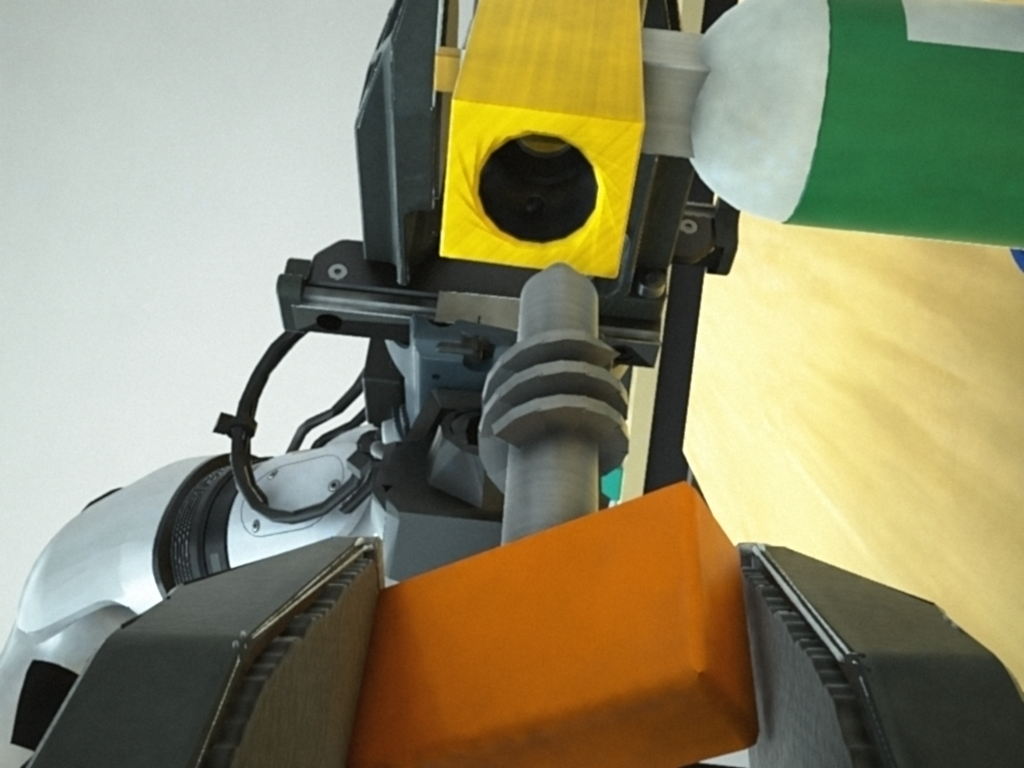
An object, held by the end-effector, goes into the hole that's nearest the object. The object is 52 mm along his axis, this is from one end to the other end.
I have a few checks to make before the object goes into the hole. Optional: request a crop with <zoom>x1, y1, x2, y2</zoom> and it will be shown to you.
<zoom>280, 60, 800, 580</zoom>
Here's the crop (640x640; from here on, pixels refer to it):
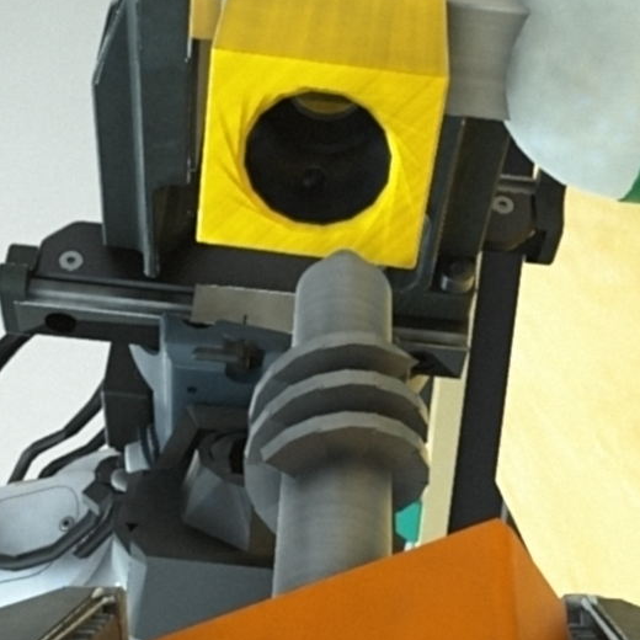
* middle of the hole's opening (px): (316, 162)
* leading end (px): (345, 260)
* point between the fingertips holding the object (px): (340, 624)
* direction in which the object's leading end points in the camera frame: [0.05, -0.66, 0.75]
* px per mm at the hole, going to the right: 11.5
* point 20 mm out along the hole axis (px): (305, 285)
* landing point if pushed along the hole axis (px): (350, 146)
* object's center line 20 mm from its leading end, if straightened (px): (337, 420)
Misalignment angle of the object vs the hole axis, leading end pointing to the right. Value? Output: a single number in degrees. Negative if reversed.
0
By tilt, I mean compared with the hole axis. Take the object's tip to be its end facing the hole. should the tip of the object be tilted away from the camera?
yes
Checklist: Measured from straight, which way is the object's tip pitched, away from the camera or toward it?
The tip is pitched 4° toward the camera.
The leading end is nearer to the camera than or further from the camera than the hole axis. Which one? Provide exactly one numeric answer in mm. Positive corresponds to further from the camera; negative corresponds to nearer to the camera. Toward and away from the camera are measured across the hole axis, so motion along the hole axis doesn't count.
-2
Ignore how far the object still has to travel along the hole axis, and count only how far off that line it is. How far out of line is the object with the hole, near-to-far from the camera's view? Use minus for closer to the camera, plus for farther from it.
-2 mm
